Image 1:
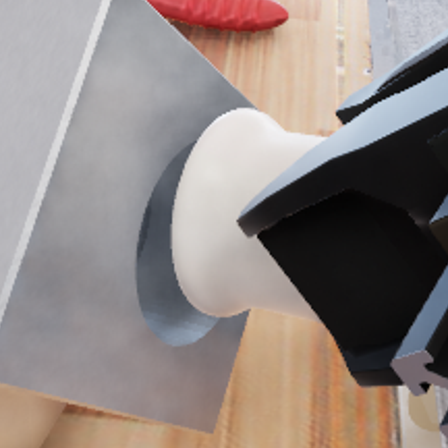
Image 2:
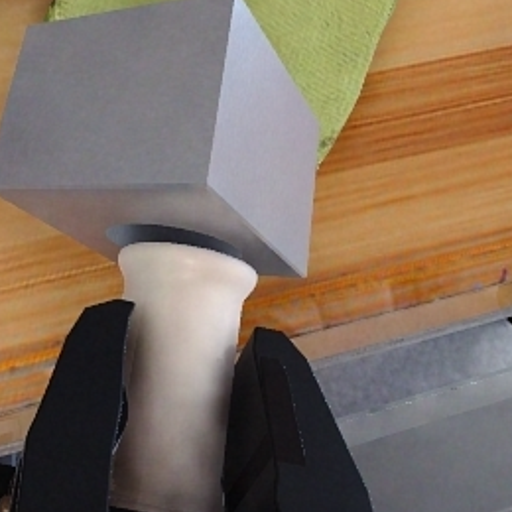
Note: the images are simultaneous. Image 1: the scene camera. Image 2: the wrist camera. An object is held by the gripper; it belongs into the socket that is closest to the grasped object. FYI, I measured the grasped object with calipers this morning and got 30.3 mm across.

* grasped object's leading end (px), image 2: (187, 261)
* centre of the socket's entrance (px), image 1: (198, 242)
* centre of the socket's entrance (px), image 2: (172, 245)
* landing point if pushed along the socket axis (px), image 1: (204, 207)
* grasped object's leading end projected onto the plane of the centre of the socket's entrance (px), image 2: (190, 244)
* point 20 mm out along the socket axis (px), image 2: (158, 334)
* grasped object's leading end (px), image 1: (226, 211)
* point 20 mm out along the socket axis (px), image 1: (319, 268)
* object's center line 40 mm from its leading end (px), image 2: (158, 456)
